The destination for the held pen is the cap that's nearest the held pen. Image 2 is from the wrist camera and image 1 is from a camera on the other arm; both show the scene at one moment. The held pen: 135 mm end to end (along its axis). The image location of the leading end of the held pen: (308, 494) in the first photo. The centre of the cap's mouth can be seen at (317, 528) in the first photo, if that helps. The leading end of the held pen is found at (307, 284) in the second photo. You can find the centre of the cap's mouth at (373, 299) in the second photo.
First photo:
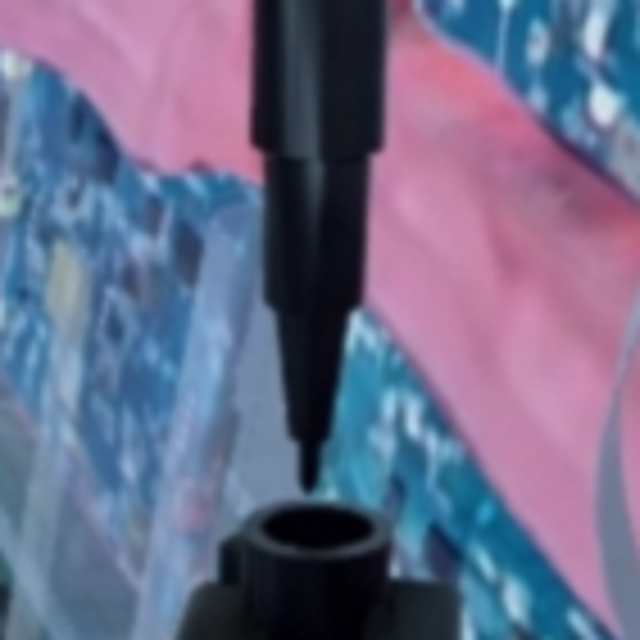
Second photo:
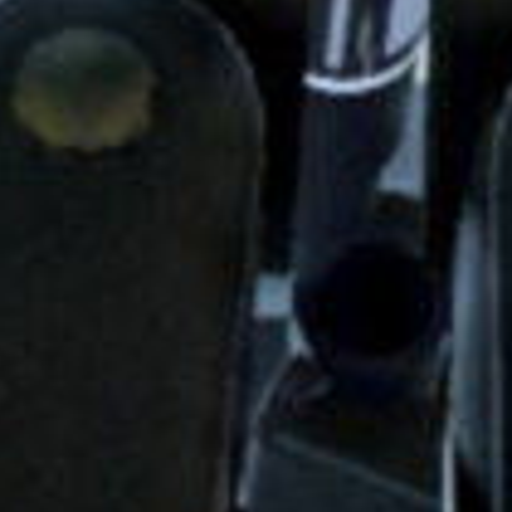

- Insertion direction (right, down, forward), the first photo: [-0.04, 0.98, 0.21]
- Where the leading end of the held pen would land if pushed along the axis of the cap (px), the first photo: (307, 504)

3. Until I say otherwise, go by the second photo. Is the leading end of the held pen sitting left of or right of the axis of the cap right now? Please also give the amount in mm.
Left, 5 mm

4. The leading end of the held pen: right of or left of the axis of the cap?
Left
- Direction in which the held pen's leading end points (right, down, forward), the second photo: [-0.06, 0.58, 0.81]
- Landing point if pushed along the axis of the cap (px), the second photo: (306, 289)
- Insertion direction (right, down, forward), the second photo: [-0.06, 0.58, 0.81]
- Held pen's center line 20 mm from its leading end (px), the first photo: (315, 232)
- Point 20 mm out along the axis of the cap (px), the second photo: (394, 175)
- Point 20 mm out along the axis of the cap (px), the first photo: (325, 260)
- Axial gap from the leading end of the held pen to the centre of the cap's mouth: 1 mm

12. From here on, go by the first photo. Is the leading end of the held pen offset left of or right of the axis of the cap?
Left
